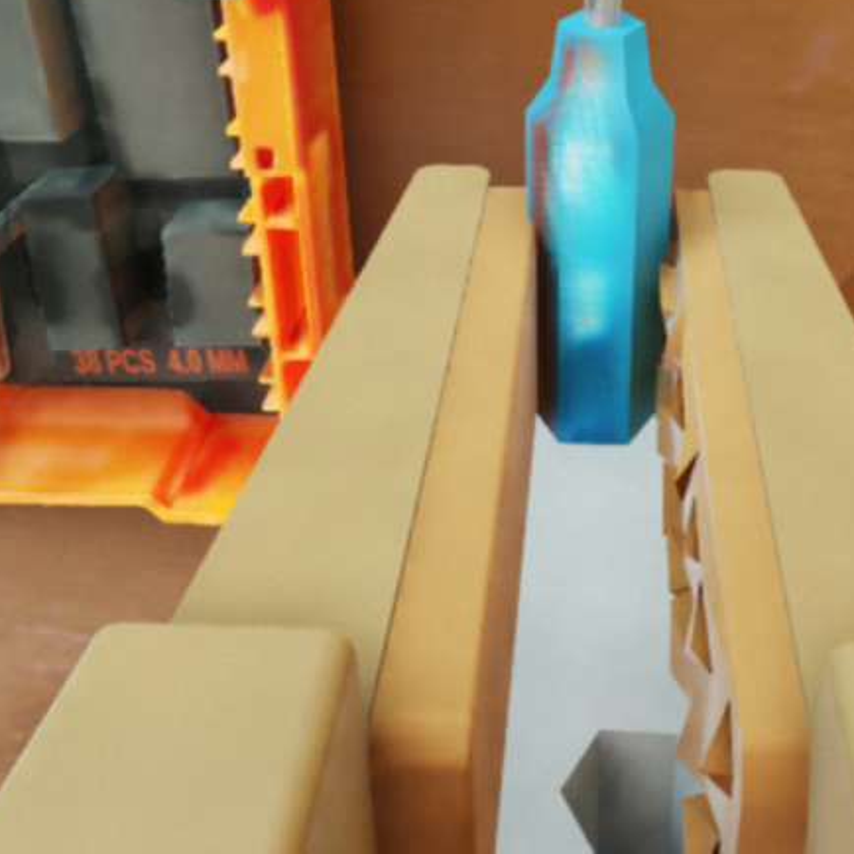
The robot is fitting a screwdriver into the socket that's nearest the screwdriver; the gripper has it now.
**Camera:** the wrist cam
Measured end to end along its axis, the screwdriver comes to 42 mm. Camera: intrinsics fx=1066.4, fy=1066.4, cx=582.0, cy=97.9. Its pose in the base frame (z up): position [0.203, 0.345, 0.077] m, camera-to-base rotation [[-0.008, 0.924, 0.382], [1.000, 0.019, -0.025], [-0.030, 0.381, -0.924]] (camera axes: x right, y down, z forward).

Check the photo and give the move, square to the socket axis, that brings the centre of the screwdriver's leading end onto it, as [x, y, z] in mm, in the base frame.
[0.0, 3.9, -2.7]
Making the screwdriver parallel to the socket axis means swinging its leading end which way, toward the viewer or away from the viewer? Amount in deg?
1 degree toward
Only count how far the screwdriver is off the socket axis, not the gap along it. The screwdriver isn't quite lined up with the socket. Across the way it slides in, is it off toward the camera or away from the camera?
toward
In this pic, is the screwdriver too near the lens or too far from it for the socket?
Too near
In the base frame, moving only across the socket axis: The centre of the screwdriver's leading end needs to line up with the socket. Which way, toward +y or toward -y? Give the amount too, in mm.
3.9 mm +y
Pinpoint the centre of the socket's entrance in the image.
(640, 795)
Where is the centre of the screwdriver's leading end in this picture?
(594, 415)
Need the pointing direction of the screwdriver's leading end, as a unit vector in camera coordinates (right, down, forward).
[-0.01, 0.92, 0.40]
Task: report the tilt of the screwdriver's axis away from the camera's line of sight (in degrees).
50
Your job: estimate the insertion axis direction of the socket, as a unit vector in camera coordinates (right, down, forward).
[-0.01, 0.92, 0.38]
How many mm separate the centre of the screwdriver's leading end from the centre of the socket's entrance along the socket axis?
37.3 mm
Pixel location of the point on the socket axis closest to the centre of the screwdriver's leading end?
(658, 389)
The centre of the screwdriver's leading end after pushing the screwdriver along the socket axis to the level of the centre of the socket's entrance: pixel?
(588, 829)
